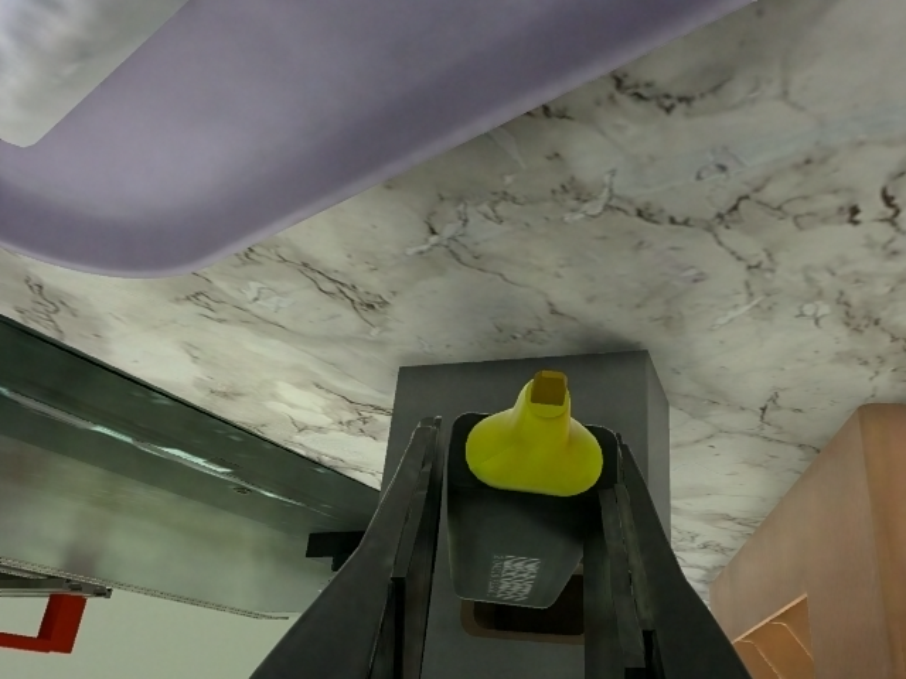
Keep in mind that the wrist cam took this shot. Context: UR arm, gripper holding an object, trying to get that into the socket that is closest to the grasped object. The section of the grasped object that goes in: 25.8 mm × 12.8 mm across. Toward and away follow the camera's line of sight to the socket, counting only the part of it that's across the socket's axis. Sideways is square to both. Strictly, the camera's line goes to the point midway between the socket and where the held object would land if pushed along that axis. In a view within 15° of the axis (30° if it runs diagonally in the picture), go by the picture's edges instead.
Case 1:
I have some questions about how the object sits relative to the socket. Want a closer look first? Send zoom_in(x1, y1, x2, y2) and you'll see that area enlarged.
zoom_in(120, 139, 660, 679)
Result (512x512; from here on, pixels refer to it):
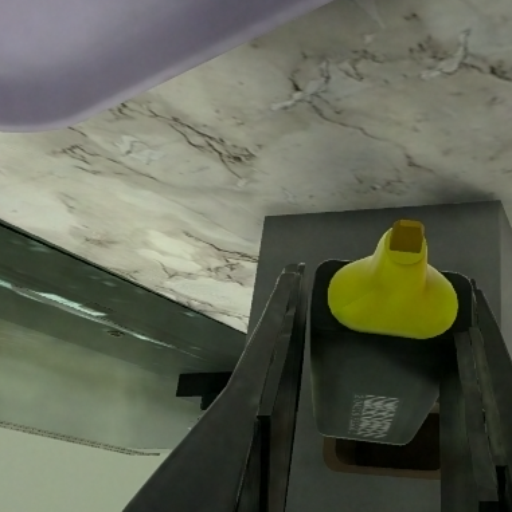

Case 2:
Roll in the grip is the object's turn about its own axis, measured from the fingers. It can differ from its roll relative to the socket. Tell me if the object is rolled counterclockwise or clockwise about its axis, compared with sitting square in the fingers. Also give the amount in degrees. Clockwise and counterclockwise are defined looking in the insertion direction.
0°

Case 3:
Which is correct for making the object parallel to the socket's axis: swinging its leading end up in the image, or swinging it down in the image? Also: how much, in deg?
15° up

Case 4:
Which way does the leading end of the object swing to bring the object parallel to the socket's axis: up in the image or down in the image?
Up

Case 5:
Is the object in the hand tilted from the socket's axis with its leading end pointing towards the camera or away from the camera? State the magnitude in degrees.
17° away

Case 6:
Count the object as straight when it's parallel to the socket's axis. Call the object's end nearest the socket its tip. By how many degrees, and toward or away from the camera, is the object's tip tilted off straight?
17 degrees, away from the camera.

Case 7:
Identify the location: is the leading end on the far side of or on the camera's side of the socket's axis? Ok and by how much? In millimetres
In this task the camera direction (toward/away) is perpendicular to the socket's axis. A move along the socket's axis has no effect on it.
4.5 mm to the far side
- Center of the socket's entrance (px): (390, 433)
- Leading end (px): (364, 418)
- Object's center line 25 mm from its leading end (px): (371, 388)
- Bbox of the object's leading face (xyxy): [315, 391, 412, 446]
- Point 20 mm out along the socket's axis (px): (366, 419)
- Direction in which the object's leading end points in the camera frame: [-0.01, 0.54, 0.84]
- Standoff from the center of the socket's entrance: 9.7 mm
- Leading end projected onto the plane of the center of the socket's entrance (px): (376, 425)
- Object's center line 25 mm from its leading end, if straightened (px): (329, 397)
